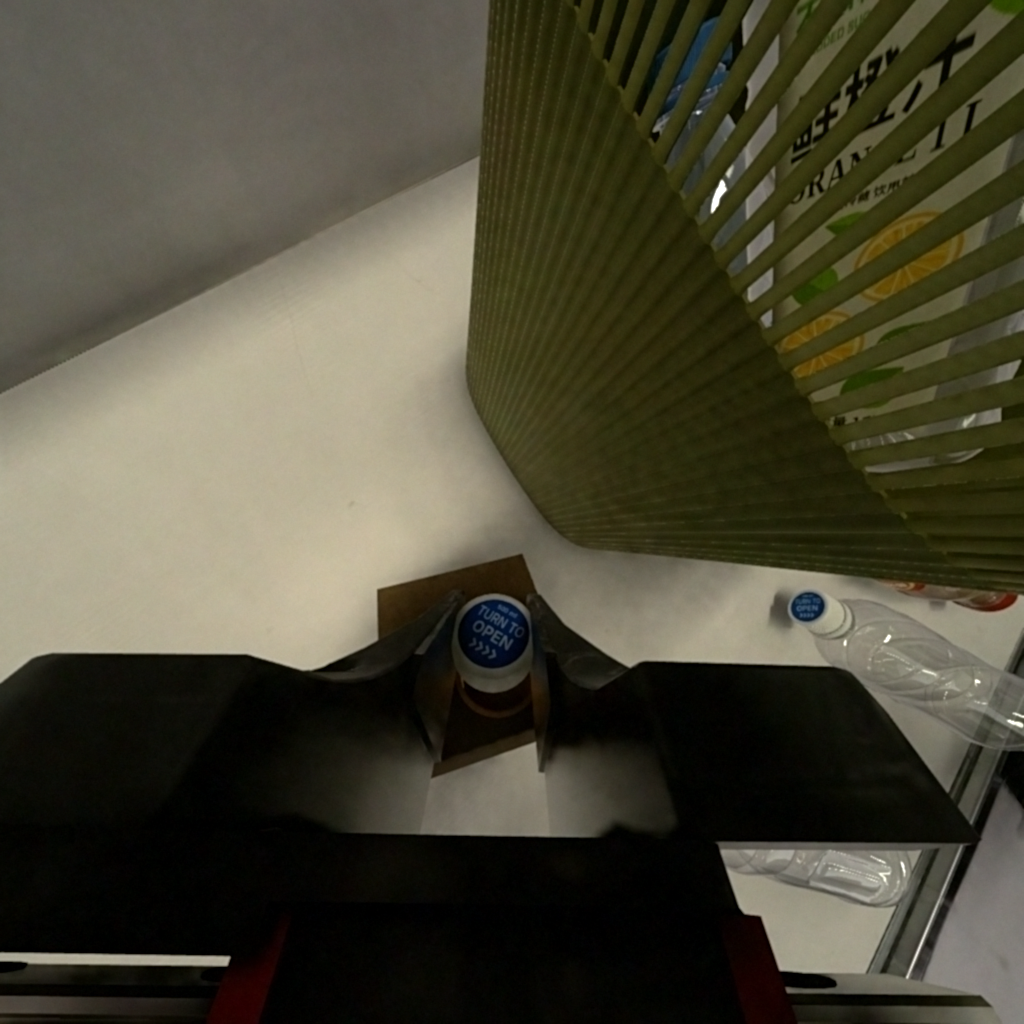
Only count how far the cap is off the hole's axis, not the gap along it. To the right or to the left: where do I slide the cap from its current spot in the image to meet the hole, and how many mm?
To the right, 0.7 mm
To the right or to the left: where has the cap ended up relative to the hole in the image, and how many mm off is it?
To the left, 0.7 mm
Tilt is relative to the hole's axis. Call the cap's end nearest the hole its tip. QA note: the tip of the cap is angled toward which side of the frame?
Left
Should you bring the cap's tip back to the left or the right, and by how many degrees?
The right, 3°
